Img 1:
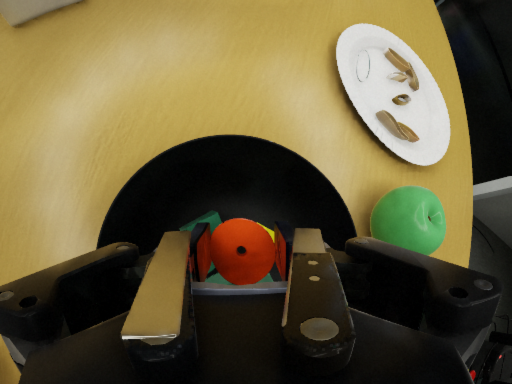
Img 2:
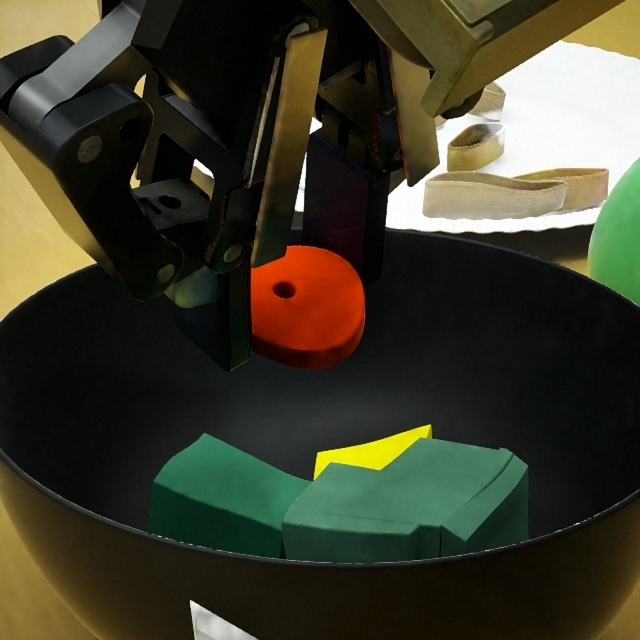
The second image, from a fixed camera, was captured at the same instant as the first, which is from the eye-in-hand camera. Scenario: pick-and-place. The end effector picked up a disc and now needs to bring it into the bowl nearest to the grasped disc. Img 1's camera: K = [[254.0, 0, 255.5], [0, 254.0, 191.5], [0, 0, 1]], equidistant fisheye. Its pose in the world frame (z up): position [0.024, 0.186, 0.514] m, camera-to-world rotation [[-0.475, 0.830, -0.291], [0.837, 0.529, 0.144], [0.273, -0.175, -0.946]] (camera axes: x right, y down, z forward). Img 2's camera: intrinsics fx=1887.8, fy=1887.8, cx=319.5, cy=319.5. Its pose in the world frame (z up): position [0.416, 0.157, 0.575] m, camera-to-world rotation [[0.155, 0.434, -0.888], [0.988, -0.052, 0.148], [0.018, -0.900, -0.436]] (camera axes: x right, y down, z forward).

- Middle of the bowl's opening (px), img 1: [240, 275]
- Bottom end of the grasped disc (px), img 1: [242, 251]
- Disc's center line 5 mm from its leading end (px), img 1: [242, 254]
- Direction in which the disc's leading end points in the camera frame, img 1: [-0.03, -0.08, 1.00]
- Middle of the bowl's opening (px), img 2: [332, 368]
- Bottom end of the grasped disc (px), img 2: [294, 318]
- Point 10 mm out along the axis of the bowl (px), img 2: [333, 330]
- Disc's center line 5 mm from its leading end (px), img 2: [293, 303]
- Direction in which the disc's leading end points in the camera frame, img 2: [0.01, 0.69, 0.72]
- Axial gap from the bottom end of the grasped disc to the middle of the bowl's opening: 7.6 mm
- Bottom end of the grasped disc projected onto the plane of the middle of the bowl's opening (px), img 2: [293, 346]
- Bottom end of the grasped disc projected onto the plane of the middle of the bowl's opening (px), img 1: [240, 250]

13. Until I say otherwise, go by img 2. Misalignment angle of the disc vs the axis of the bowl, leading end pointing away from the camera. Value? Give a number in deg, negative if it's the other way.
20

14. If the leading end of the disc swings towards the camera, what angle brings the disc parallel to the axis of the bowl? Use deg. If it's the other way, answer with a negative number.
20

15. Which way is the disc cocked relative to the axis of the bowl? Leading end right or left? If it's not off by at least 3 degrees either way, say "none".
none

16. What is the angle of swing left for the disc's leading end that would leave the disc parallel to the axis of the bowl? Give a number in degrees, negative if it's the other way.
1

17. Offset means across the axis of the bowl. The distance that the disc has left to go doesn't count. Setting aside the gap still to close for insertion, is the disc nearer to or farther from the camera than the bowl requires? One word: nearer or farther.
farther

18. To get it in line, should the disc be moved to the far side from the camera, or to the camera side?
To the camera side, 11.0 mm.

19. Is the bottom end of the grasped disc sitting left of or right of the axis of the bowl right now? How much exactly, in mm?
Left, 9.3 mm

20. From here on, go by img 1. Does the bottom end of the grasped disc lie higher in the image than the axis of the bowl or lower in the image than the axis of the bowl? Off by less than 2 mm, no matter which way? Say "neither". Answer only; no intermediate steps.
Higher
